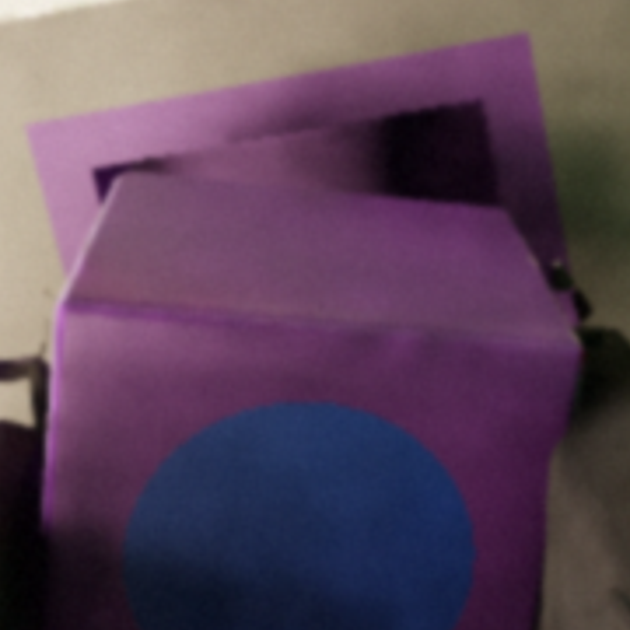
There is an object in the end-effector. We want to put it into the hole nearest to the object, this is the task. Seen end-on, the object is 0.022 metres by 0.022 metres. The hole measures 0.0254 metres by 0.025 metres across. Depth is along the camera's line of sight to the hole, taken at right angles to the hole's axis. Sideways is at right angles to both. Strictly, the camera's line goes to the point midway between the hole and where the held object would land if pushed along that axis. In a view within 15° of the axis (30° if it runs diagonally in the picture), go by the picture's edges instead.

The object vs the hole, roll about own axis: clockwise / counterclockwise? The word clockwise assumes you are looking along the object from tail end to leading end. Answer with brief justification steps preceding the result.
Across its leading end, its midline runs from [103, 354] to [485, 387]
Matched to the hole, that would run from [108, 408] to [484, 333]
So it's rolled about 17° clockwise
Final answer: clockwise
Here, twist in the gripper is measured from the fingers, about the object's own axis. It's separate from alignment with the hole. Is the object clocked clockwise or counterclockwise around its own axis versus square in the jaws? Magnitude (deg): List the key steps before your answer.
Across its leading end, its midline runs from [103, 354] to [485, 387]
Square in the fingers, that would run from [103, 383] to [487, 358]
So it's rolled about 9° clockwise
Final answer: 9° clockwise
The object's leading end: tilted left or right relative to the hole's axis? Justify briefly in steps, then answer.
Leading end at [297, 371]
20 mm back along its center line: [300, 541]
If it were straight, that would be at [224, 534]
The difference has a component of 71.5 px right
At about 22.67 px/mm, that's 71.5 / 22.67 = 3.2 mm
Its tail end leans asin(3.2 / 20) = 9° that way, so its leading end points left
Final answer: left
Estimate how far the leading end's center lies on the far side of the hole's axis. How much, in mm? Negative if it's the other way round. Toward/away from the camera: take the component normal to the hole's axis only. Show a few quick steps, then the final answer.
Leading end at [297, 371], hole at [324, 323]
Gap along the axis ≈ 9.6 mm
Pushed straight in, it lands at [321, 316]
Its miss has a component of 5.4 px toward the camera
Scale that way ≈ 14.64 px/mm
Offset = 5.4 / 14.64 = 0.4 mm
Final answer: -0.4
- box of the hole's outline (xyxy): [90, 102, 550, 524]
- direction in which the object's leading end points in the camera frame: [-0.09, -0.28, 0.96]
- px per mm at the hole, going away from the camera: 14.6
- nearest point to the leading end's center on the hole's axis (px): [300, 378]
